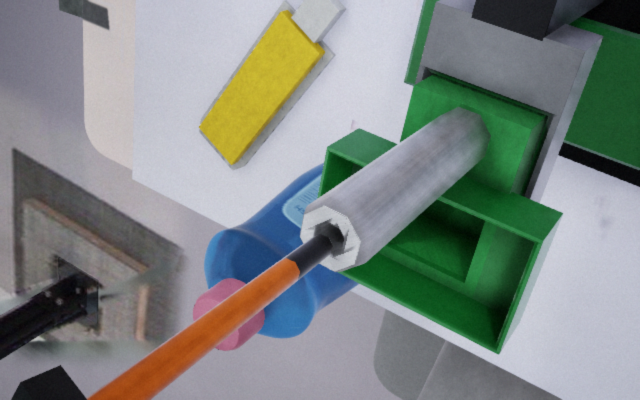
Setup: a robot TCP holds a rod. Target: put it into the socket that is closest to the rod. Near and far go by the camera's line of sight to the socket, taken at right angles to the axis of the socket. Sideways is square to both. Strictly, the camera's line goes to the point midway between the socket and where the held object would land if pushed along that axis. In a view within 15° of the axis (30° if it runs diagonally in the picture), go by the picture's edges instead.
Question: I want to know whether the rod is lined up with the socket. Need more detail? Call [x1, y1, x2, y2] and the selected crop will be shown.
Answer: [250, 180, 370, 300]
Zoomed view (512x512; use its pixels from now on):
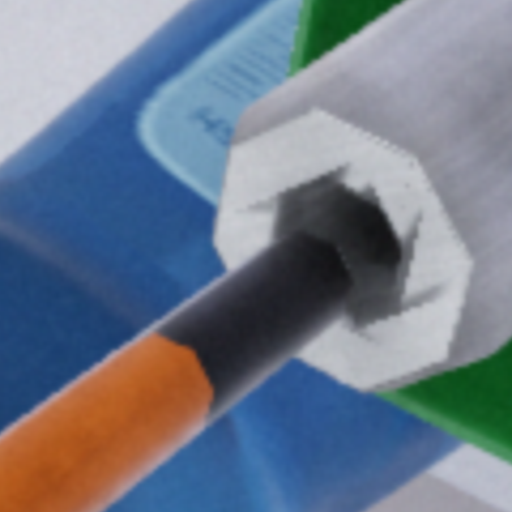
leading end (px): (319, 268)
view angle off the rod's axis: 28°
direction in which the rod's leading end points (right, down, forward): [0.38, -0.23, 0.90]
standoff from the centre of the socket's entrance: 2.4 mm
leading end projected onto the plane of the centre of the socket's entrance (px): (336, 255)
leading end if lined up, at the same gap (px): (320, 266)

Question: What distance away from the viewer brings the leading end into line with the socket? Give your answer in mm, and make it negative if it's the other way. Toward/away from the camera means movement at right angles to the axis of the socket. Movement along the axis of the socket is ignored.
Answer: -0.2

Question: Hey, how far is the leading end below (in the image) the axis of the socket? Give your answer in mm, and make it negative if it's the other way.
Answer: 0.1

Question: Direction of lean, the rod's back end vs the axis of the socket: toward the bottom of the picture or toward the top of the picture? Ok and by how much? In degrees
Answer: 0°

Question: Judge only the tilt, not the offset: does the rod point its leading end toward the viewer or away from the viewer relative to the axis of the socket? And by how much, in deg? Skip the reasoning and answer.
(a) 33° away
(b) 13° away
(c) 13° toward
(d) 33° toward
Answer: b

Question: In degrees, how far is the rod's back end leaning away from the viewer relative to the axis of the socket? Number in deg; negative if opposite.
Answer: -13
